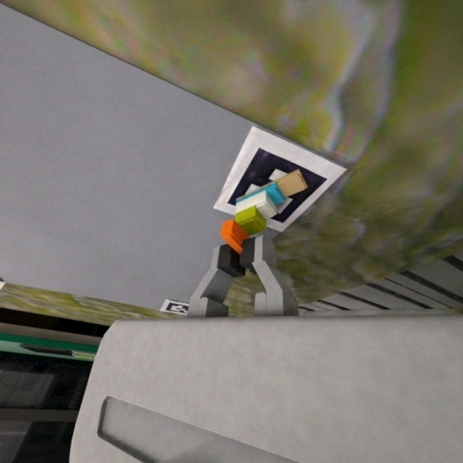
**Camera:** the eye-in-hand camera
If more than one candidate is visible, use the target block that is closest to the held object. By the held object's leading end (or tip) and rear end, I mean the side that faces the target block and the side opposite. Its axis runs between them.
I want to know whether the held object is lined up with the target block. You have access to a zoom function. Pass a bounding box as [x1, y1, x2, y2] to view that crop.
[200, 180, 300, 280]
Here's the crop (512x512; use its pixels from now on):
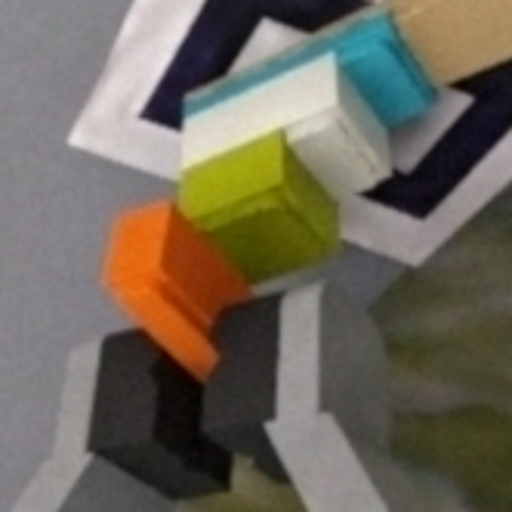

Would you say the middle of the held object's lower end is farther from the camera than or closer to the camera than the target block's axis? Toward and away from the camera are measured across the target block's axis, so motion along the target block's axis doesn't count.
closer

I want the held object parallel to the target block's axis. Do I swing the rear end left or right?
right

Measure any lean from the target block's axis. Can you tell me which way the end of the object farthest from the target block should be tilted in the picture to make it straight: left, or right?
Right

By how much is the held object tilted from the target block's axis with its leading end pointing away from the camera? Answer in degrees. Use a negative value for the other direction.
-1.1

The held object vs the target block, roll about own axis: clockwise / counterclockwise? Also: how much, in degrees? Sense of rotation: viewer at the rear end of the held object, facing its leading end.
1.6° clockwise

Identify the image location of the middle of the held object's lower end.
[214, 283]

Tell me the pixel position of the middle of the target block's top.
[260, 248]

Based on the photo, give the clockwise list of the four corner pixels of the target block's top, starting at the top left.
[186, 236], [280, 200], [333, 260], [242, 292]

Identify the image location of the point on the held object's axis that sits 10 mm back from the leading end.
[204, 351]

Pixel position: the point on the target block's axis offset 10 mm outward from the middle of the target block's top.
[259, 311]

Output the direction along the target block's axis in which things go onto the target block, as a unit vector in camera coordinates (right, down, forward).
[0.06, -0.79, 0.61]

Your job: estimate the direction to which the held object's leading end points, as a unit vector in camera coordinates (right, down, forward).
[0.15, -0.80, 0.59]

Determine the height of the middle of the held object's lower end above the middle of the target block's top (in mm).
7.1

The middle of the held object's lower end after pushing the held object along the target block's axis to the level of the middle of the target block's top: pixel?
[215, 238]

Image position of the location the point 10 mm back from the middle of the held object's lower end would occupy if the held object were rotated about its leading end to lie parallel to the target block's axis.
[211, 350]
